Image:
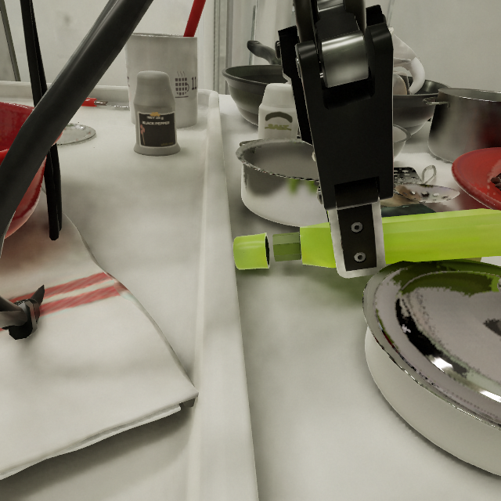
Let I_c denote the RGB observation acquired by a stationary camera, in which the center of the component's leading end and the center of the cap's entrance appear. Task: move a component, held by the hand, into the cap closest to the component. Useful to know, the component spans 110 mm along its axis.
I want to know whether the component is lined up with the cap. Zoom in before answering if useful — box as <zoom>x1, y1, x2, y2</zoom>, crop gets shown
<zoom>230, 200, 340, 310</zoom>
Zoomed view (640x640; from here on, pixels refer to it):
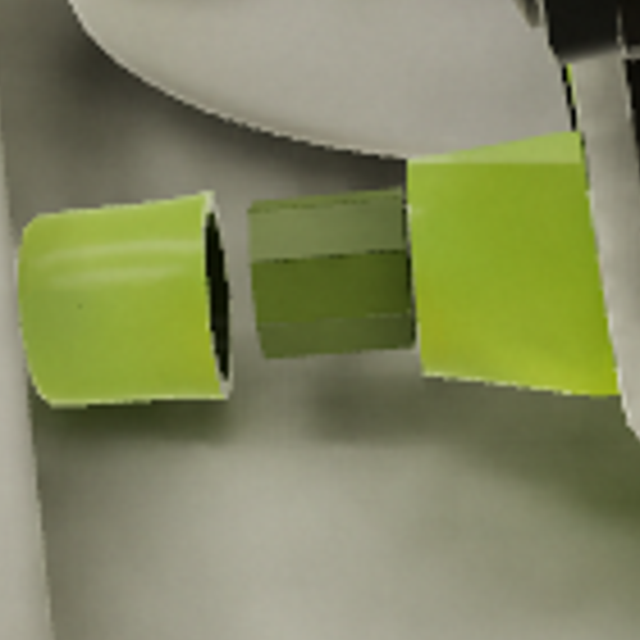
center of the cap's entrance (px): (218,295)
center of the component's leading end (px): (258,279)
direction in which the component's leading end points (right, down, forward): [-0.98, 0.08, 0.16]
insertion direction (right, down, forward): [-0.98, 0.09, 0.16]
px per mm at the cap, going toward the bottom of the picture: 10.7
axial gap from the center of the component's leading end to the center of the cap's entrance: 4 mm
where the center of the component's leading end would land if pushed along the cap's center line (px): (210,284)
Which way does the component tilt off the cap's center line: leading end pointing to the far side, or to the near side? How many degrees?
near side, 0.2°
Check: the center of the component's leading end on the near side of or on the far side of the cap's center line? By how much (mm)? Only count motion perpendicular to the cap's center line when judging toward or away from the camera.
Unclear from this view: somewhere between 9 mm to the near side and 6 mm to the far side. A closer look or another angle would help.
